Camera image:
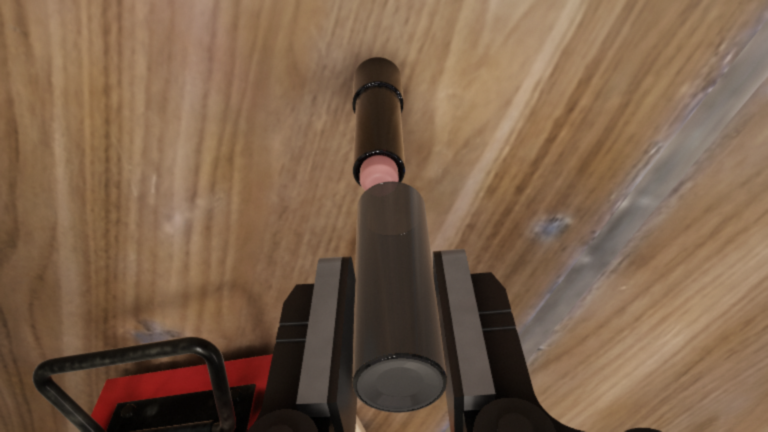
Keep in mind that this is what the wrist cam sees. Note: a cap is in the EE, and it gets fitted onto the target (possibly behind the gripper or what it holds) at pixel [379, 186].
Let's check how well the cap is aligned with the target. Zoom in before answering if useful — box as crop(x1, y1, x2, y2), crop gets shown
crop(270, 120, 480, 330)
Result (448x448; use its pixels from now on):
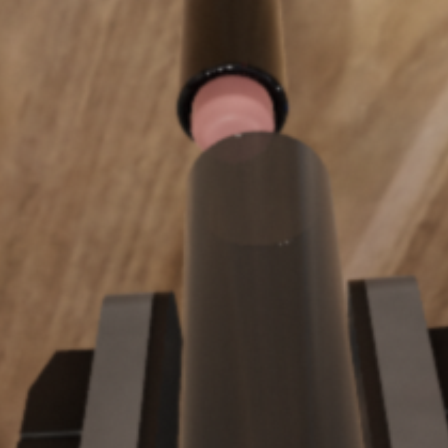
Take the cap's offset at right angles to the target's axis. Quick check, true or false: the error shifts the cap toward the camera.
True
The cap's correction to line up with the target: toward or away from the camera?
Away
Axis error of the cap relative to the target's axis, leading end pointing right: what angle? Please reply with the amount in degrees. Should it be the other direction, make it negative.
0
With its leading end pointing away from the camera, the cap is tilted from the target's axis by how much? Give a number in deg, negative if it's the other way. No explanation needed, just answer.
4
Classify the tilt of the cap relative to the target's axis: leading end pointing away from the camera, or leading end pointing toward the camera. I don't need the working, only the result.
Away
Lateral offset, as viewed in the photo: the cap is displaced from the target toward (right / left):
Right
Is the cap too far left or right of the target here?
right
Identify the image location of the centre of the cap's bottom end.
(258, 191)
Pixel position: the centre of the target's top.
(233, 141)
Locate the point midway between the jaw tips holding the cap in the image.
(269, 395)
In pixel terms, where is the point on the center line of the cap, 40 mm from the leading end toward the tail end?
(269, 428)
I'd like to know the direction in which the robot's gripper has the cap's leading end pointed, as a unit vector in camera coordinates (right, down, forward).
[-0.02, -0.60, 0.80]
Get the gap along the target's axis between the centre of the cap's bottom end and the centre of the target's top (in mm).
14 mm
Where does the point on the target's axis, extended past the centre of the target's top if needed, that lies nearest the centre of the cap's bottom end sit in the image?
(234, 205)
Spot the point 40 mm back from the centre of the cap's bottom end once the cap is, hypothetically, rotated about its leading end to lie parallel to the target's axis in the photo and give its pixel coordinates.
(268, 444)
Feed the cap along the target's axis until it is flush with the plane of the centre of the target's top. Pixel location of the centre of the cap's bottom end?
(255, 127)
